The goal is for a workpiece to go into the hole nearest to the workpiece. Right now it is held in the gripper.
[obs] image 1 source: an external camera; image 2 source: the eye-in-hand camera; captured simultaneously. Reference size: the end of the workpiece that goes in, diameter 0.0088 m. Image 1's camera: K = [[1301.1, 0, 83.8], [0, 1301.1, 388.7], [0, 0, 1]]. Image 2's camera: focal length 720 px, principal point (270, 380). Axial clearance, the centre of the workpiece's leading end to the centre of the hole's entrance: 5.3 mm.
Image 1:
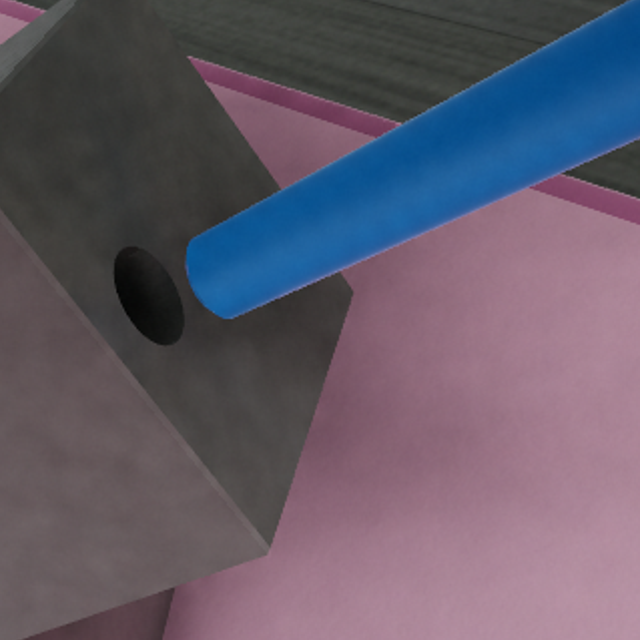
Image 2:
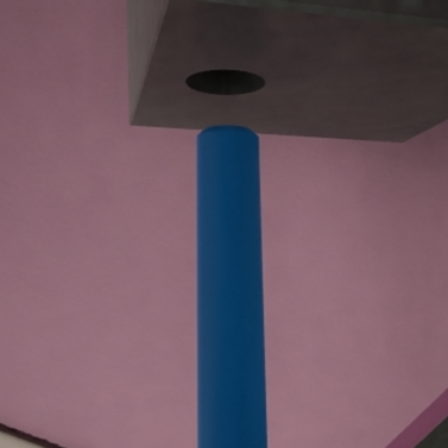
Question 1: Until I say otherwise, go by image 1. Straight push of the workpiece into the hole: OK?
Not yet. Shift the workpiece 1.2 mm toward the top of the picture and 0.9 mm toward the viewer. Then push it straight in.
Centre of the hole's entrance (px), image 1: (149, 295)
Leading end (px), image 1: (206, 281)
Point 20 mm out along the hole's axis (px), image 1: (338, 197)
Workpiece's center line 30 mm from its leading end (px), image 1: (529, 122)
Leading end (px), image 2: (227, 130)
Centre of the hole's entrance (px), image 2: (225, 82)
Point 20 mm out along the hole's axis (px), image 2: (227, 250)
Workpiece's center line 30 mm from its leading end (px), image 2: (231, 371)
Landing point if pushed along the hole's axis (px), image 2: (227, 86)
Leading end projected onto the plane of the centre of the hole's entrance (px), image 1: (160, 304)

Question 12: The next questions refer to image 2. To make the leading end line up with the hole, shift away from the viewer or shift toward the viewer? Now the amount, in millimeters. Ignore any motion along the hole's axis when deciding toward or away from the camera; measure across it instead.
Toward, 1.5 mm

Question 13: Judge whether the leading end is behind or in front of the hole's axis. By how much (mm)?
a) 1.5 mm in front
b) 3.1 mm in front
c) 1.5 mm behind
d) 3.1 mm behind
c
